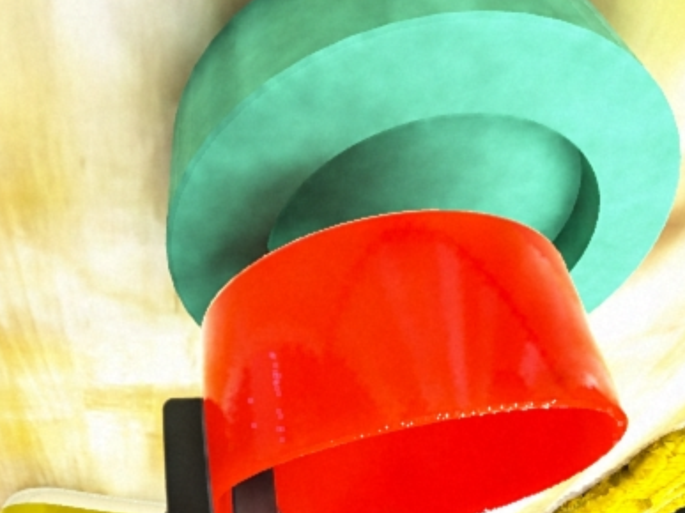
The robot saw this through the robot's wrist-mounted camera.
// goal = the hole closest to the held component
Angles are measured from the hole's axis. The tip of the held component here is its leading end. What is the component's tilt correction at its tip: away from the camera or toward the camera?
The tip needs 7° away from the camera.

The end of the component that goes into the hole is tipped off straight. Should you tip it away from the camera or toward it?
away

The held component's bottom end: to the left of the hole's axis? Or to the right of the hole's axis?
left

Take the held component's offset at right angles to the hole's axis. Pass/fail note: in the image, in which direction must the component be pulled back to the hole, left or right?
Right

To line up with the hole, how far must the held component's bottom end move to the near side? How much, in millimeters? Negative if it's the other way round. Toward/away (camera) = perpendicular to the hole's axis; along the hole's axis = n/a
-10.7

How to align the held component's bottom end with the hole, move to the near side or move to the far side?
far side

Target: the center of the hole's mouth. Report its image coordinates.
[439, 250]

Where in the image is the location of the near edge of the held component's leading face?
[347, 216]

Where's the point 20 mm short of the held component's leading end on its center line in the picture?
[406, 414]

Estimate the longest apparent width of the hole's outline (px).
343

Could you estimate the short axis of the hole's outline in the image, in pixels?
221

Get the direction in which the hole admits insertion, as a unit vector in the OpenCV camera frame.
[-0.11, -0.66, 0.75]

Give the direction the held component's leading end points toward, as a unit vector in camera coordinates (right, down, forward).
[-0.13, -0.74, 0.66]

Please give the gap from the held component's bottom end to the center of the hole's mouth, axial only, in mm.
21.8

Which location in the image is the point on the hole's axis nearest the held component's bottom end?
[463, 329]

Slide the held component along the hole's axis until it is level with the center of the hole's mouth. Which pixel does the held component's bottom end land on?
[368, 237]
